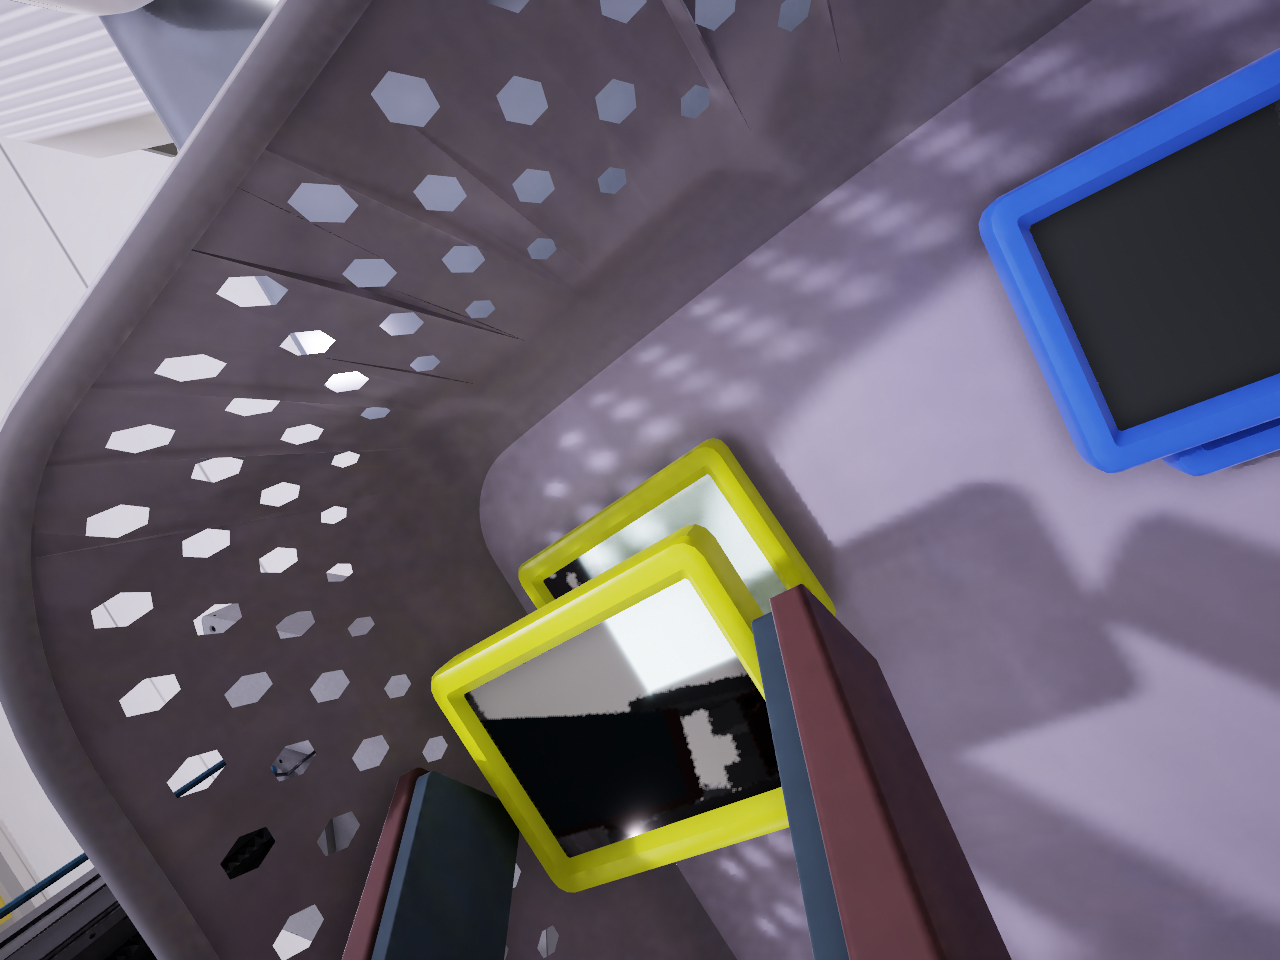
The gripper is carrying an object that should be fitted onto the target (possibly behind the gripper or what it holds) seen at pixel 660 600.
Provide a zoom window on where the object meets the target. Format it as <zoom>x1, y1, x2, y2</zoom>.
<zoom>340, 250, 1050, 960</zoom>
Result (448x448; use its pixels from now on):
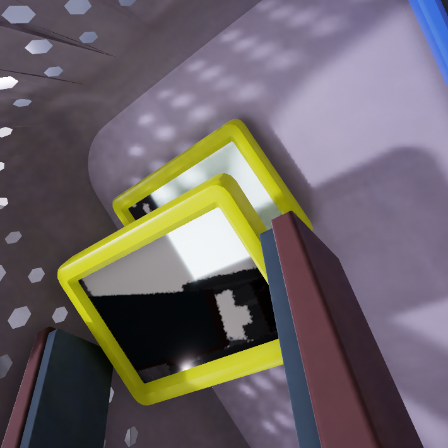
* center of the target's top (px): [202, 220]
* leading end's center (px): [186, 290]
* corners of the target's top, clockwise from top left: [106, 204], [233, 118], [316, 240], [176, 307]
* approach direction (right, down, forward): [0.33, -0.22, 0.92]
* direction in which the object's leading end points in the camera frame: [0.32, -0.22, 0.92]
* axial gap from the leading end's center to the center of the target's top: 28.0 mm
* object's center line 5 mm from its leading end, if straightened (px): [178, 302]
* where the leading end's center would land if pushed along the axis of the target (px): [216, 239]
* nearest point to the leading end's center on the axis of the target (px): [168, 266]
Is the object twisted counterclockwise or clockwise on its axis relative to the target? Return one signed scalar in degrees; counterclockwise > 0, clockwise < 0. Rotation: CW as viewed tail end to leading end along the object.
-2.1
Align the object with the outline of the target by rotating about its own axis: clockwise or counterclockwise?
counterclockwise
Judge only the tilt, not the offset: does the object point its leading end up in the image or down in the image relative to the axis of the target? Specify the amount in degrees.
0.3° up
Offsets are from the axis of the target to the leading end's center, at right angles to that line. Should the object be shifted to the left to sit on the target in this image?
Yes
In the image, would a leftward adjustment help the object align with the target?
Yes
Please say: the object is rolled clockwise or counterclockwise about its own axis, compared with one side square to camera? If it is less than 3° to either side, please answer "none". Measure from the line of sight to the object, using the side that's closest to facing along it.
clockwise
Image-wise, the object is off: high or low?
Low
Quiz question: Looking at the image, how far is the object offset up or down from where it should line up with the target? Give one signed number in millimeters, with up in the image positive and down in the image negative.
-5.4 mm
